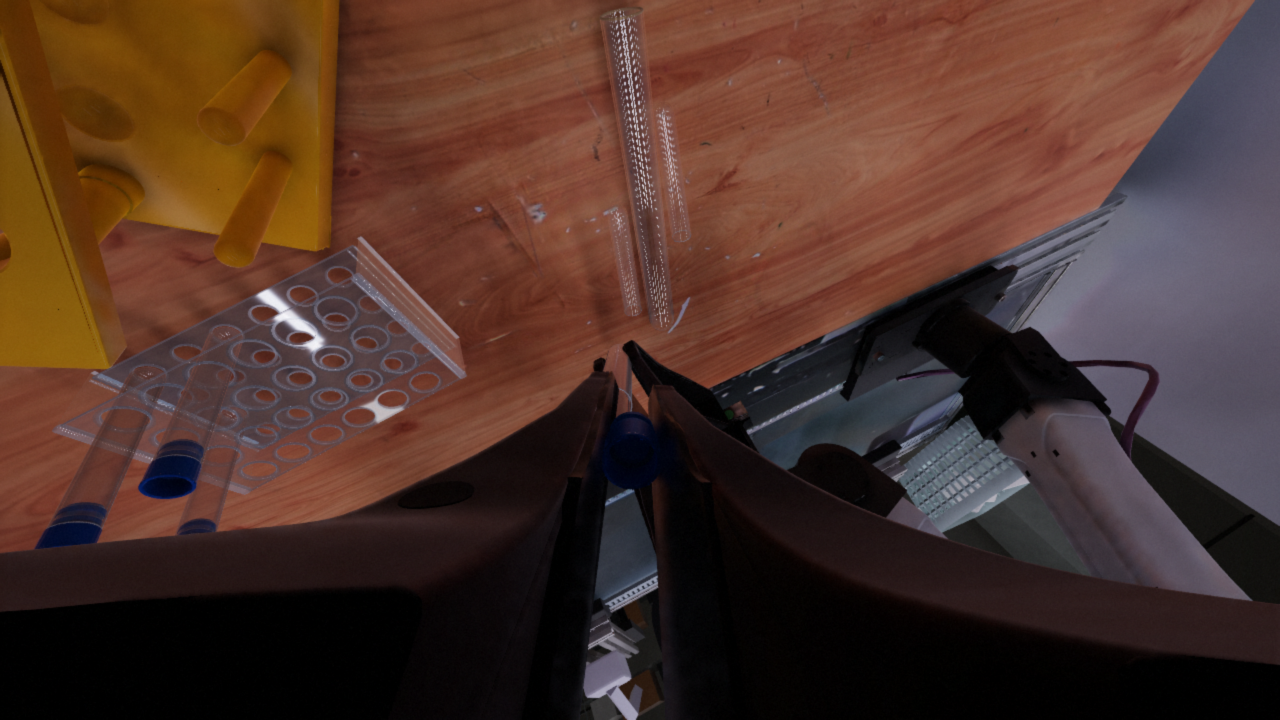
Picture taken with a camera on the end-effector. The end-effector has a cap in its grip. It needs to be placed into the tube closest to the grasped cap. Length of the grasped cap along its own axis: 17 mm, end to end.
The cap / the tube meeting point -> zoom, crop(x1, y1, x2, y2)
crop(550, 330, 690, 470)
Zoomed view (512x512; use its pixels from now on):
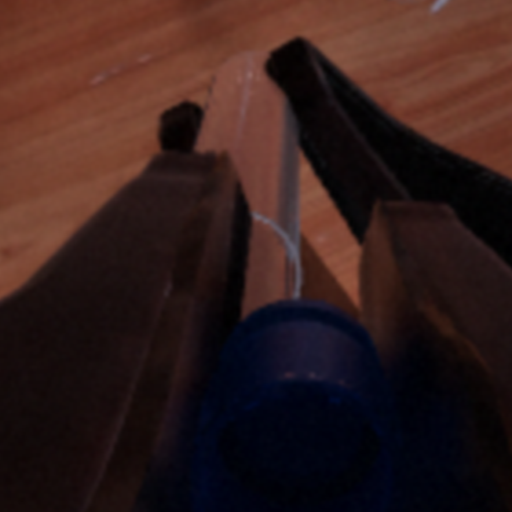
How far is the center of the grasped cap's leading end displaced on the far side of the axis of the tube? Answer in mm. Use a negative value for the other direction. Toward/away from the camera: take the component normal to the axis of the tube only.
-3
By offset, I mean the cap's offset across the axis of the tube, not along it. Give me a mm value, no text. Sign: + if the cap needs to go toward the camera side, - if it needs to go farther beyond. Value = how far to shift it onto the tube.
-3
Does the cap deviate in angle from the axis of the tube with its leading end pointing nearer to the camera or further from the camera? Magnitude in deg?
1° nearer
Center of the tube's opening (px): [229, 276]
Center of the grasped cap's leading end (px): [299, 365]
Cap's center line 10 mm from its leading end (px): [299, 431]
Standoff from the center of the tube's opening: 25 mm
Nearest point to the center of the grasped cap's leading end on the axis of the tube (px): [212, 401]
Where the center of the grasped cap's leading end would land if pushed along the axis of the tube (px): [299, 247]
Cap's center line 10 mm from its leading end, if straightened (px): [299, 429]
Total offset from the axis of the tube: 6 mm
